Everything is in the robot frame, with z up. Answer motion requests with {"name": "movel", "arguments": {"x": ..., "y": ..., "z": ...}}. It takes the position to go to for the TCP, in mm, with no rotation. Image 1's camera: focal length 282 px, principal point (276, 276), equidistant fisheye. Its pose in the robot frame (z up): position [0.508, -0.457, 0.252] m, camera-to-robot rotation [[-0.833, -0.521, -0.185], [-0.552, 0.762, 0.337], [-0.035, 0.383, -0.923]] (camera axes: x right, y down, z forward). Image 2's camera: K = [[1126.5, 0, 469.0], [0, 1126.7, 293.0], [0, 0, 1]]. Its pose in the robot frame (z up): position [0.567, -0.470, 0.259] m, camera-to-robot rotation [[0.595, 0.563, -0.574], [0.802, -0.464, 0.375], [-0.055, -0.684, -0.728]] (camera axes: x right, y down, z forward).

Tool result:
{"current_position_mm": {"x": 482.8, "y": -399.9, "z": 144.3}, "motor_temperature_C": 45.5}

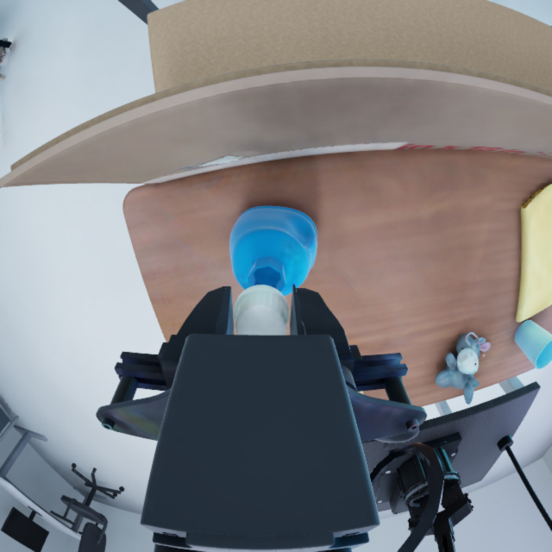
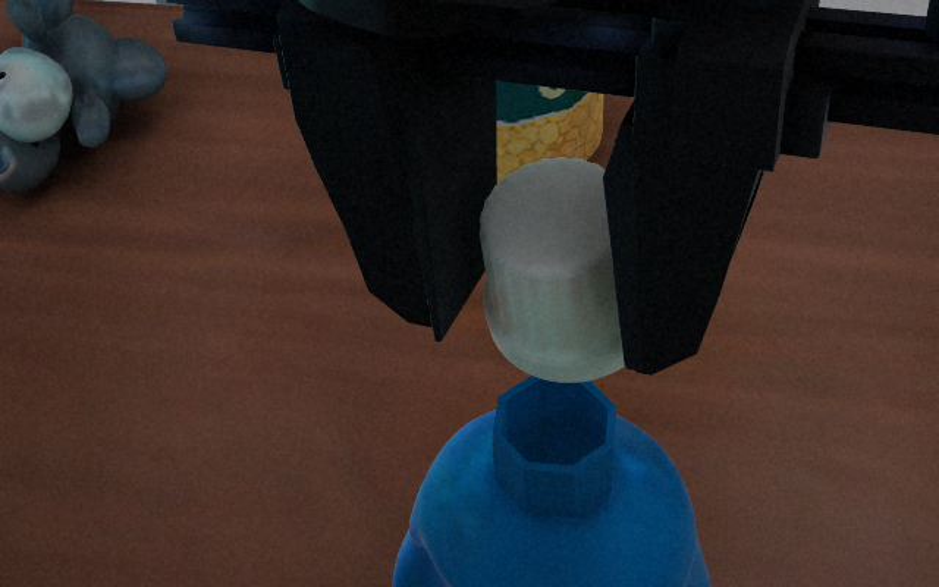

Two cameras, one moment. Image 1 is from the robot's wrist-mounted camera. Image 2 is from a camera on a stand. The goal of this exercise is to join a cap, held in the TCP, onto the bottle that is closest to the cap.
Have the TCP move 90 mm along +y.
{"name": "movel", "arguments": {"x": 482.8, "y": -309.9, "z": 144.3}}

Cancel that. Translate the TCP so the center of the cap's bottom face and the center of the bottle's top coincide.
{"name": "movel", "arguments": {"x": 485.3, "y": -405.6, "z": 124.2}}
